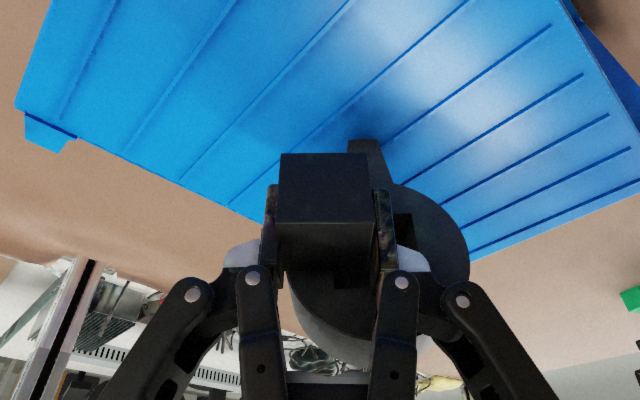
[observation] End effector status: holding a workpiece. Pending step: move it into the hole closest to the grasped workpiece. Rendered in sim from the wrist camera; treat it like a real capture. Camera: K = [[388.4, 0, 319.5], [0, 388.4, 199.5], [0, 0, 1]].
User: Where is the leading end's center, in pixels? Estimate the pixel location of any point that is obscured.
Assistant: (324, 236)
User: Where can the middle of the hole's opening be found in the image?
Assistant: (375, 248)
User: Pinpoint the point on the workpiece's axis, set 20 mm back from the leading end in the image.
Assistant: (324, 209)
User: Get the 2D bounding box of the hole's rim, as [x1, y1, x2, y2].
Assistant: [331, 213, 425, 289]
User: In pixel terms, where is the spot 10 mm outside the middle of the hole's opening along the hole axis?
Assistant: (376, 236)
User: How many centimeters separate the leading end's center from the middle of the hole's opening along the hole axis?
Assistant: 0.2 cm
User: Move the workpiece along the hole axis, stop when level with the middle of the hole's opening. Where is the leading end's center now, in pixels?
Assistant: (324, 238)
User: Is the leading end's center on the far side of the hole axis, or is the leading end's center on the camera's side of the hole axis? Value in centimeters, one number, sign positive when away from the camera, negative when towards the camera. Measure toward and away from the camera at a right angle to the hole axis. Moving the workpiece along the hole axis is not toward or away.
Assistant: 0.4
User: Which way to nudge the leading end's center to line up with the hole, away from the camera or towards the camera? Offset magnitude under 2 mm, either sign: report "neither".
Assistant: Towards
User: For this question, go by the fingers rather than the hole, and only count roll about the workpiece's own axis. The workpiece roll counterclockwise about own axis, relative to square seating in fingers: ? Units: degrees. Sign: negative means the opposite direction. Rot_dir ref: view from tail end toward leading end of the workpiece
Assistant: 1
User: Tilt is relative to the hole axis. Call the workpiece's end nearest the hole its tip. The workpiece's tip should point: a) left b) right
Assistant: b
